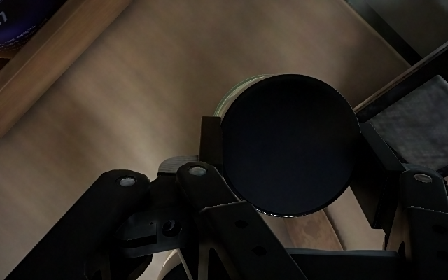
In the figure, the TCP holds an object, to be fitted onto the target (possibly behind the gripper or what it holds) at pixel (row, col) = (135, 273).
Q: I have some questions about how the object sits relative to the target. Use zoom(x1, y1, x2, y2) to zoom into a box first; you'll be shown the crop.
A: zoom(210, 10, 440, 240)
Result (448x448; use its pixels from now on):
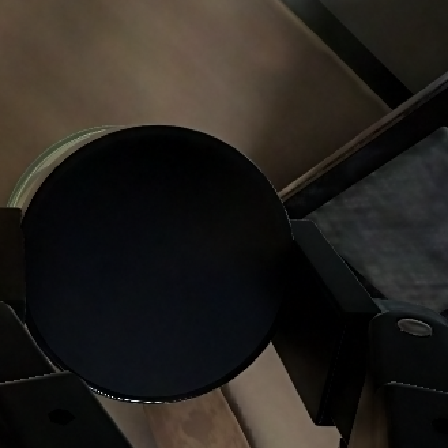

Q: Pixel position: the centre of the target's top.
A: (123, 244)

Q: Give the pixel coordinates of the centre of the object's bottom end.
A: (144, 258)

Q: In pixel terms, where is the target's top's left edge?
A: (6, 244)

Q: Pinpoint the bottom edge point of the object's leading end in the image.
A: (142, 388)

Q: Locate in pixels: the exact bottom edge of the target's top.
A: (123, 360)

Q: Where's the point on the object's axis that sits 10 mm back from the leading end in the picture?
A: (153, 266)

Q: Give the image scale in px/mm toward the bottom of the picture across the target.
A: 5.1

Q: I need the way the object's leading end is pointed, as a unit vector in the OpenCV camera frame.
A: [-0.03, -0.14, 0.99]

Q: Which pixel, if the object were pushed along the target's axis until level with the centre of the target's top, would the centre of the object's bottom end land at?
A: (139, 256)

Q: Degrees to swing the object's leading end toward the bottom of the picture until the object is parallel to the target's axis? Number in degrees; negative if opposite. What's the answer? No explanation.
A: 5

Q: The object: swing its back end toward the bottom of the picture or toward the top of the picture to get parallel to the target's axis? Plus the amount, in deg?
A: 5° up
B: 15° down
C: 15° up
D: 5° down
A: A

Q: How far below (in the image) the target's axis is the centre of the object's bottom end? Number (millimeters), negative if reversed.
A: 2.5

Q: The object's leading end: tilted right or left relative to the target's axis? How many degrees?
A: 0°

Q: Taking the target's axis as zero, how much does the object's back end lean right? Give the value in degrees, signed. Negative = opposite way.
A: 0
